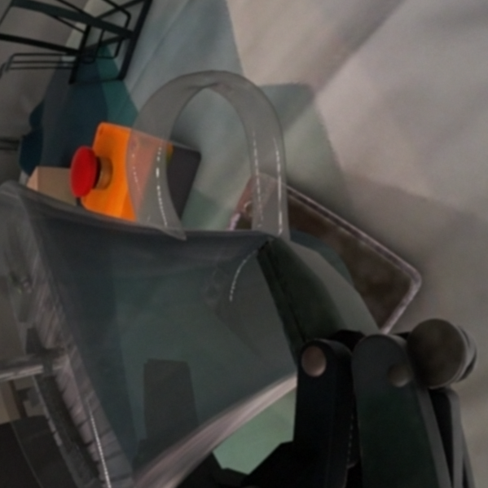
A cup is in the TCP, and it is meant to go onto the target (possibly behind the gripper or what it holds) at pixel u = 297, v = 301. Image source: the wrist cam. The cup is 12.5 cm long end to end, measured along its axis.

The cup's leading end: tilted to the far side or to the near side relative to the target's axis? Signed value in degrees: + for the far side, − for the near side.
+1
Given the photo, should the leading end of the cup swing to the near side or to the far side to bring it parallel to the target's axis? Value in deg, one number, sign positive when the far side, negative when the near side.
-1
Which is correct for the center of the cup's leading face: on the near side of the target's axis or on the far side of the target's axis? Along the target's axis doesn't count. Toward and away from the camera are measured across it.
Near side
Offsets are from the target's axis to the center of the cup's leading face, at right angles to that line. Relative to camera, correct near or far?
Far
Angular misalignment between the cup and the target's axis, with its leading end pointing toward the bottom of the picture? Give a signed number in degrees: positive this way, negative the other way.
-1
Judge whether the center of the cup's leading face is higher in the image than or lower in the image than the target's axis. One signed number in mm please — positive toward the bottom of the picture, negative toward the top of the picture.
-0.8
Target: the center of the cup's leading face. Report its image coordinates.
[288, 302]
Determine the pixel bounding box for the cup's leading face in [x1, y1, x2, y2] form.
[233, 230, 357, 369]
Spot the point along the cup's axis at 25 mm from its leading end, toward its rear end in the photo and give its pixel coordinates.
[261, 311]
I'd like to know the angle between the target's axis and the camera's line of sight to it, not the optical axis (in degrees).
30
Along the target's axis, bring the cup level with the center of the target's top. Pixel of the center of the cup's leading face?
[313, 294]
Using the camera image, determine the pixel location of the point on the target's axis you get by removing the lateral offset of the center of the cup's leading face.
[270, 309]
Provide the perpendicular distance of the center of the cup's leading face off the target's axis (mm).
11.8
